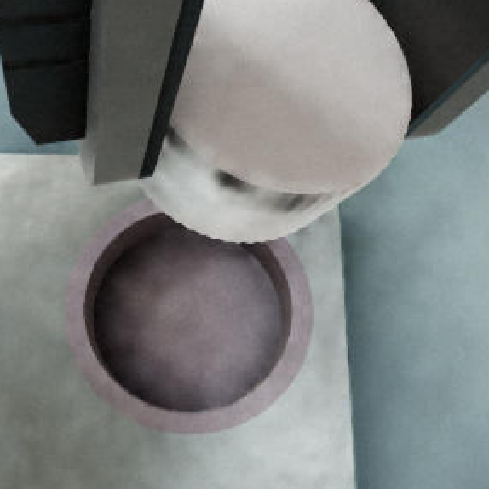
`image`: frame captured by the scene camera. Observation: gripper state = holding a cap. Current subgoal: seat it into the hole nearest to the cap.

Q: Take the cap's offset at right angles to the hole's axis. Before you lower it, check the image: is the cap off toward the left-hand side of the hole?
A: No
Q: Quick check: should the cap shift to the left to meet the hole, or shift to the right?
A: It should shift to the left.
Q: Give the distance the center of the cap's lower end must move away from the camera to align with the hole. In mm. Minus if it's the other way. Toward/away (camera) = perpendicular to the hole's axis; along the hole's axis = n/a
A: -18.9
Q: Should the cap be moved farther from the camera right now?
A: No
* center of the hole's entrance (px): (186, 303)
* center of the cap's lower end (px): (230, 136)
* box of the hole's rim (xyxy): [84, 209, 292, 411]
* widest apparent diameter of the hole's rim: 208 px
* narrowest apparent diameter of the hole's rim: 202 px
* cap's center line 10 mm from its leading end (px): (260, 92)
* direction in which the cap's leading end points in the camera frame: [-0.17, 0.27, 0.95]
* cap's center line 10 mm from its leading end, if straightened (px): (238, 89)
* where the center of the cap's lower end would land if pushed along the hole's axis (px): (217, 208)
